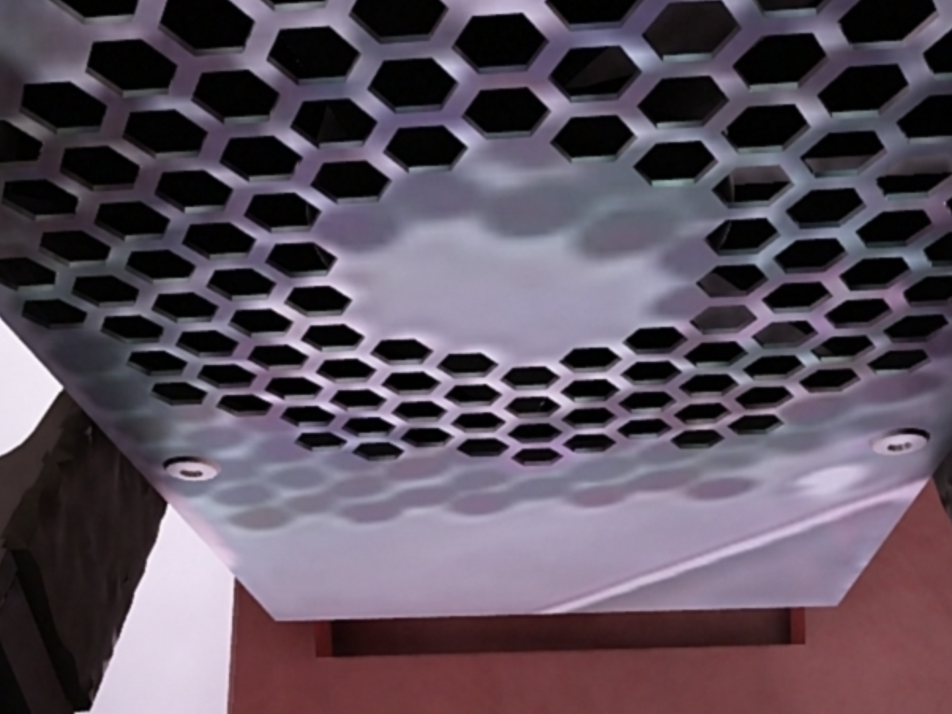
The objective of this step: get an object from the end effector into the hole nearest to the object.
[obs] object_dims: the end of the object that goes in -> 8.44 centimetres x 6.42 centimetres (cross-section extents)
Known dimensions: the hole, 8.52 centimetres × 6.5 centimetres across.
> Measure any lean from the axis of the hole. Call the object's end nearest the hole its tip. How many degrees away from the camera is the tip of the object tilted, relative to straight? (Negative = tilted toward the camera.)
-5°
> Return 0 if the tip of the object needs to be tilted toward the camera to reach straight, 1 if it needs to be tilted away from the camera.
1
